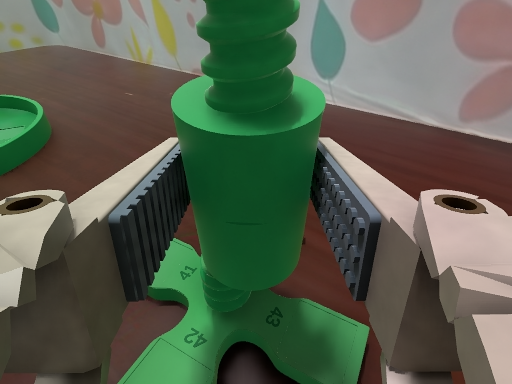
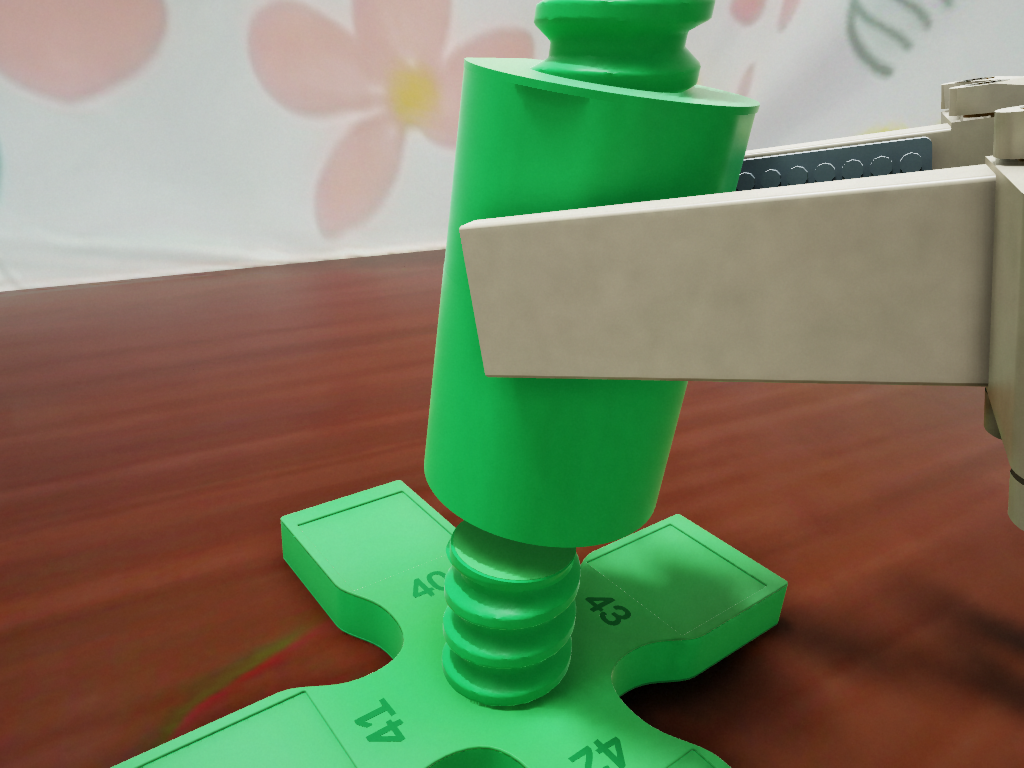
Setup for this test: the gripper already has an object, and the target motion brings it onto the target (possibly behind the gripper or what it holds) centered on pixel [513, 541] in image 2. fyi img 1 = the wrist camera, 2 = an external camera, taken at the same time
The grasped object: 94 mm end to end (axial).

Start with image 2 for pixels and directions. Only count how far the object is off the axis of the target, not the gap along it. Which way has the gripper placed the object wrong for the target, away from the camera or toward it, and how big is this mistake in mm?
Away from the camera, 11.4 mm.
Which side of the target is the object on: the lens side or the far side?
the far side
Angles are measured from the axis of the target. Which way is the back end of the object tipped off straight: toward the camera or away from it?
The back end is tipped toward the camera.
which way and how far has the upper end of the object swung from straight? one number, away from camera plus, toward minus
-2°
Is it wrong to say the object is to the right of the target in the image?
No
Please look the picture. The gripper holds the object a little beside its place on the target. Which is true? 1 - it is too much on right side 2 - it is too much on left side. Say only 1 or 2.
1
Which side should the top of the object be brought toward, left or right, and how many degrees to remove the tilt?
Left, 4°
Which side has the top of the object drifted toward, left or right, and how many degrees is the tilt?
Right, 4°
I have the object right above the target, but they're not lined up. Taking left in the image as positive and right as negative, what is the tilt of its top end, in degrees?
-4°
